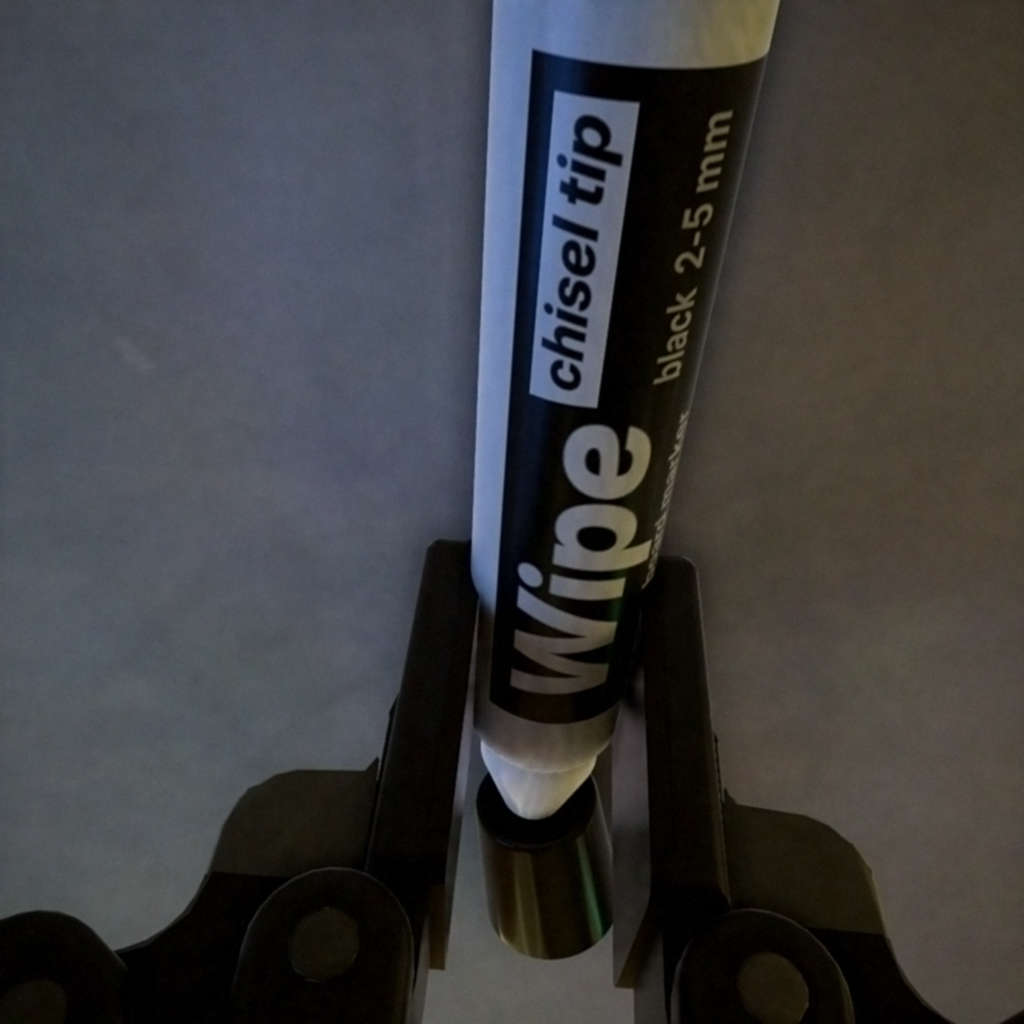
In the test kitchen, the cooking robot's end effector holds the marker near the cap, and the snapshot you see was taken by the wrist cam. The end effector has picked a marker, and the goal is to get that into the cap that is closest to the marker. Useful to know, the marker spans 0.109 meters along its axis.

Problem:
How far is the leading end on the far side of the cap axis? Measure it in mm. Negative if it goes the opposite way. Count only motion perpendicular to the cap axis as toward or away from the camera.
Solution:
-0.7

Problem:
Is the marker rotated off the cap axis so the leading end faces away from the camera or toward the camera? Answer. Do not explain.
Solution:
away

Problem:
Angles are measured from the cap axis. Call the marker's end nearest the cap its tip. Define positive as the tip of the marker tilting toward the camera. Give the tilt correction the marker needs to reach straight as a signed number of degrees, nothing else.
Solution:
7.1

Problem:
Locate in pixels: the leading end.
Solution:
[533, 791]

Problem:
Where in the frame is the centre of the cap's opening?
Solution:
[535, 796]

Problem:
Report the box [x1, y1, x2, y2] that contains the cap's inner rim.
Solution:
[481, 752, 591, 843]

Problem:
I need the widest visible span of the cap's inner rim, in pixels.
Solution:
110

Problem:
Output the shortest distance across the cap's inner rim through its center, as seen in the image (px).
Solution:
90

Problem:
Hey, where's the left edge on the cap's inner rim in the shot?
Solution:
[481, 806]

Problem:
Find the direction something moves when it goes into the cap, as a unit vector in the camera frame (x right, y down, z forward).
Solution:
[0.13, 0.83, 0.55]

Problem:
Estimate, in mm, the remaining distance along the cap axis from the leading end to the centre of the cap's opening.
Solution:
1.8 mm

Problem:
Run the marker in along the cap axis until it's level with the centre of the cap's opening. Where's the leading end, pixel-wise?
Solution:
[534, 800]

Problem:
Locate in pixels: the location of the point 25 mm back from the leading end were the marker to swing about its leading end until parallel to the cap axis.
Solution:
[508, 650]
